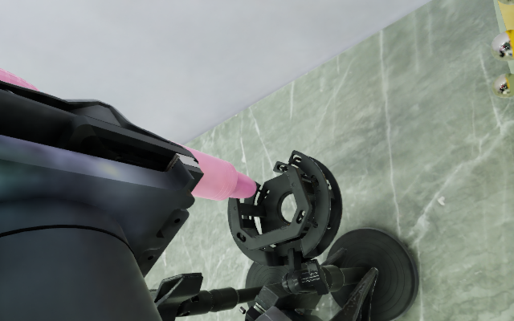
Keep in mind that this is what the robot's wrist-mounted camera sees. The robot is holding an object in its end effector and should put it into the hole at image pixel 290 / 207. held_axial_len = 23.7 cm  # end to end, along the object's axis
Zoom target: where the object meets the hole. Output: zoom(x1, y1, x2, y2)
zoom(170, 120, 340, 290)
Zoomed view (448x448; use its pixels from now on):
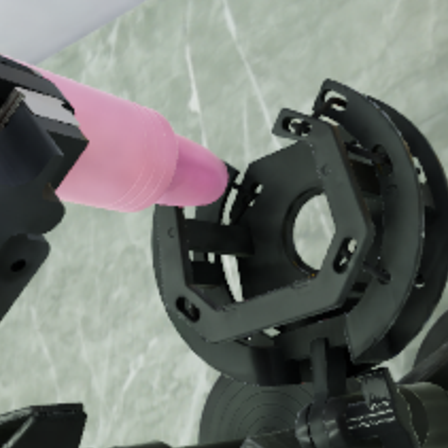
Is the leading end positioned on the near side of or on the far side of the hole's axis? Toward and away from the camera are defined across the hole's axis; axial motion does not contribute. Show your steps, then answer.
Leading end at (209, 180), hole at (318, 231)
Gap along the axis ≈ 45.4 mm
Pushed straight in, it lands at (283, 199)
Its miss has a component of 41.7 px to the far side
Scale that way ≈ 2.32 px/mm
Offset = 41.7 / 2.32 = 18.0 mm
So: Far side
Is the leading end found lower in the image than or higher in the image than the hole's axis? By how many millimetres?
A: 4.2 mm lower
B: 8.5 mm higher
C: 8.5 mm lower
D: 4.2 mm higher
B
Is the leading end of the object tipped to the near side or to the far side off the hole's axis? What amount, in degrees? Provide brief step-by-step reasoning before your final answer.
If it were straight, the object would be seen about 39° from end-on
It's seen about 39° from end-on
Its back end leans 39 - 39 = 0°
So: 0 degrees
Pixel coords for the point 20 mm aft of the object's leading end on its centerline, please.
(171, 169)
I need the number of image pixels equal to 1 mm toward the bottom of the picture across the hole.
2.8
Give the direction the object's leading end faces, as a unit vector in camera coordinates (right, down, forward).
[0.59, 0.23, 0.77]
